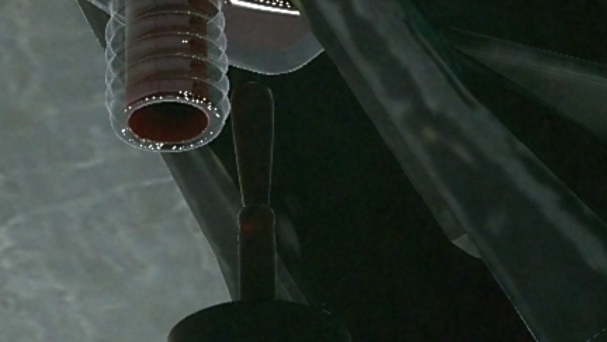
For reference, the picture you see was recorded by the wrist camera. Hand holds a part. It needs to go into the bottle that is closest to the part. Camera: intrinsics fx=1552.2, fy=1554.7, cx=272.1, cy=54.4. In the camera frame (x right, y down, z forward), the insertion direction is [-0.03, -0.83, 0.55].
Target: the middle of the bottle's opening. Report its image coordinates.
(167, 123)
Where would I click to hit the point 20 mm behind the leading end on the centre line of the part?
(255, 286)
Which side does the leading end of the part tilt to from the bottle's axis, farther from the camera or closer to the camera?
farther
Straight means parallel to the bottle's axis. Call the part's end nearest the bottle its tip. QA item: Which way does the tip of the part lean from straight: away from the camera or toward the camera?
The tip leans 2° away from the camera.
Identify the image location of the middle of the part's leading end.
(251, 89)
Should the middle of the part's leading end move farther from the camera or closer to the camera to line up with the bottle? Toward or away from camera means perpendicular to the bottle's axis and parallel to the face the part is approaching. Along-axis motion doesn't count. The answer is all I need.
farther
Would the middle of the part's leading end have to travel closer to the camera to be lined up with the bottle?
no
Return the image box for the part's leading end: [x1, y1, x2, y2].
[230, 77, 272, 101]
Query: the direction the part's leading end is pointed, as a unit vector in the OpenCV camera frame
[-0.02, -0.81, 0.59]
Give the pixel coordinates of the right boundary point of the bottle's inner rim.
(206, 122)
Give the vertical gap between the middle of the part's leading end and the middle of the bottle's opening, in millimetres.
0.4 mm
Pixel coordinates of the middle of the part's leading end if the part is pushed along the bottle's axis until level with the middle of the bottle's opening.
(251, 86)
